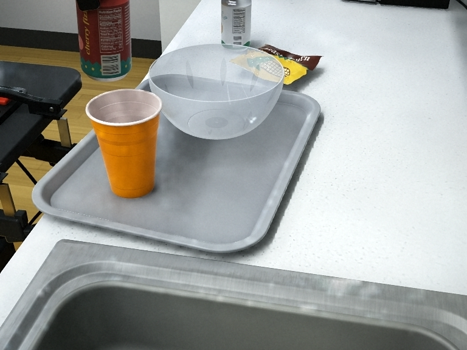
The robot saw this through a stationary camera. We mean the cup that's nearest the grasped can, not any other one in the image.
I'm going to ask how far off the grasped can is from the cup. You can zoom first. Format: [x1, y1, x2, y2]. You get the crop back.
[0, 0, 200, 200]
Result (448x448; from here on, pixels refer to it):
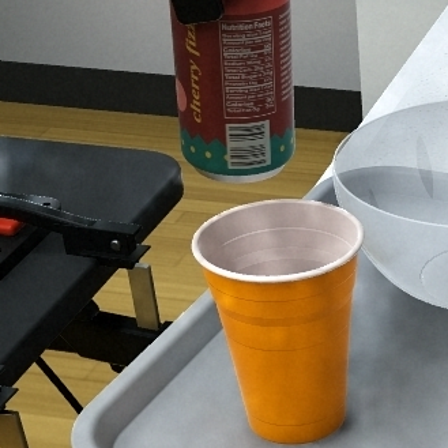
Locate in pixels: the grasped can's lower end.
[239, 163]
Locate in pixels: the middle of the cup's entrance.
[278, 236]
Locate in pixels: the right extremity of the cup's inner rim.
[358, 229]
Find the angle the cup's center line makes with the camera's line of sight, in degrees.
63
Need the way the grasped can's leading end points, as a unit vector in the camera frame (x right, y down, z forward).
[-0.07, 0.82, 0.58]
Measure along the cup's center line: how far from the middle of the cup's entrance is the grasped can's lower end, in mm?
45.0 mm
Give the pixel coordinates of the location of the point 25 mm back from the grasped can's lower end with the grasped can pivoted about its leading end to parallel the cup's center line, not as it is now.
[234, 117]
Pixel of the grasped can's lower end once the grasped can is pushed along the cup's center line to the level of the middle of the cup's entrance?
[248, 241]
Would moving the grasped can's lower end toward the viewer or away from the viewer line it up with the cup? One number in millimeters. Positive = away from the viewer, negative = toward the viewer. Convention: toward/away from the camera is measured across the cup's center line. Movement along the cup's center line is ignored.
+2.2
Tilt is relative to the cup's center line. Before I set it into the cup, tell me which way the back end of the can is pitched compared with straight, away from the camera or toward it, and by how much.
Toward the camera by 2°
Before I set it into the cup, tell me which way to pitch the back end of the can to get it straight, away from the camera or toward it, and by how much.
Away from the camera by 2°
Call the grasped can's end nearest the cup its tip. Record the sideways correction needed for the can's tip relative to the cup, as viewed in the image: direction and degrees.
Right, 3°
